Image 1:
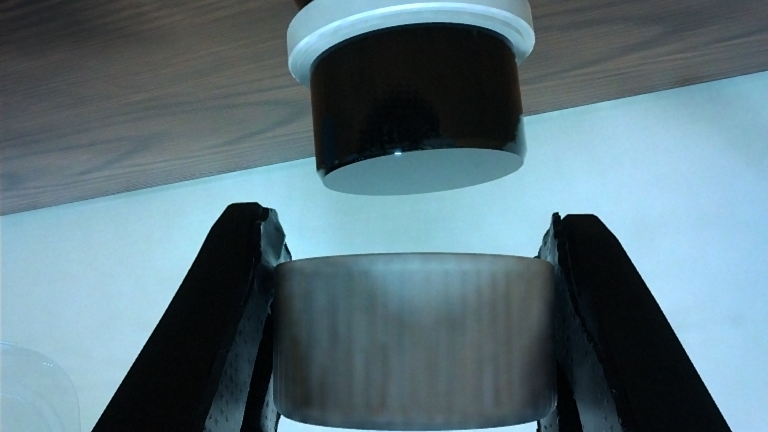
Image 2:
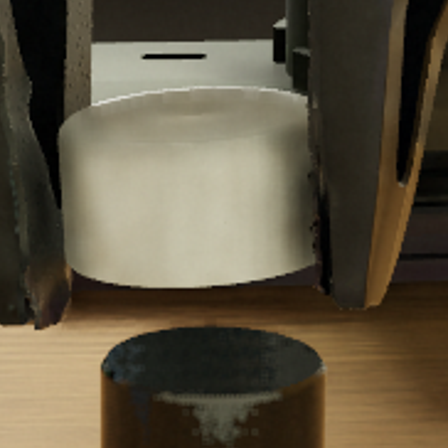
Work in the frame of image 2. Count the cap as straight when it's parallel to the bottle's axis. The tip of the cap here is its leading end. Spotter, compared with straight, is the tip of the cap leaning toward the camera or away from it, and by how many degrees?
Toward the camera, 2°

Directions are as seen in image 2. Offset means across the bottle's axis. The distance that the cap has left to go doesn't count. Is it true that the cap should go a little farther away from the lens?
No

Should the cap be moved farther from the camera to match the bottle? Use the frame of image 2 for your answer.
No

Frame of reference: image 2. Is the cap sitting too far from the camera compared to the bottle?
Yes

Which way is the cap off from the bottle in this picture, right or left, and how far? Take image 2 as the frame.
Left, 1 mm

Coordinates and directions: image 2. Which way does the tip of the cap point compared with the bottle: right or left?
Right

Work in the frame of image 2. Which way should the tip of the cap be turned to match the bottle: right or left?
Left

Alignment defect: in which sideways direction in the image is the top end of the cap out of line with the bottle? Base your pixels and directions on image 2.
Left
